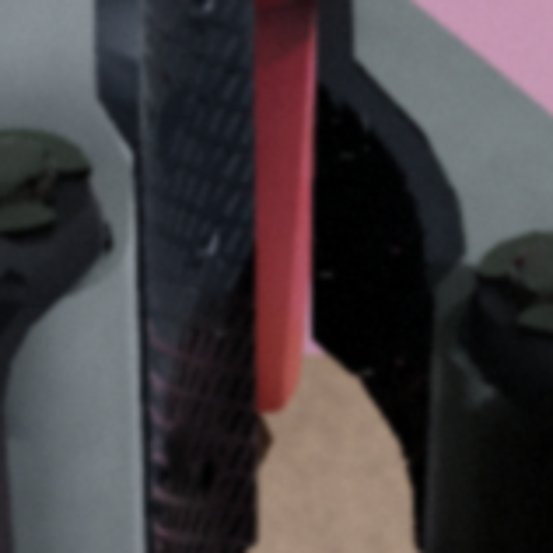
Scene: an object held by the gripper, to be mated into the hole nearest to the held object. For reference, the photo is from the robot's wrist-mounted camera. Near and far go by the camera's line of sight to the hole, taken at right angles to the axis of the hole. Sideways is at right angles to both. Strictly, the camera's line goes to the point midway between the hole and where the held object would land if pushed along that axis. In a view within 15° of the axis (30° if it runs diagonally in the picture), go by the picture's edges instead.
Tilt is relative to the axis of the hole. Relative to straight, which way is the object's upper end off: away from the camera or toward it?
Its upper end is off toward the camera.

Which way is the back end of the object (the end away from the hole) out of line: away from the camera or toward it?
Toward it

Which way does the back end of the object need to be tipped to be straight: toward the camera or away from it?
The back end needs to be tipped away from the camera.

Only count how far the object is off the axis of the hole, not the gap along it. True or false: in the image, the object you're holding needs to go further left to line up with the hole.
True

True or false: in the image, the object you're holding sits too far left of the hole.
False

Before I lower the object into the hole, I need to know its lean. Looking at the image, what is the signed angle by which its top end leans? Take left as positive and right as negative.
5°

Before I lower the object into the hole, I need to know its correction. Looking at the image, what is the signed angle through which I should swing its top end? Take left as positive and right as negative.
-5°

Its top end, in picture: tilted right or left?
left

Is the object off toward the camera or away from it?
away

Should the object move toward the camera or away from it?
toward
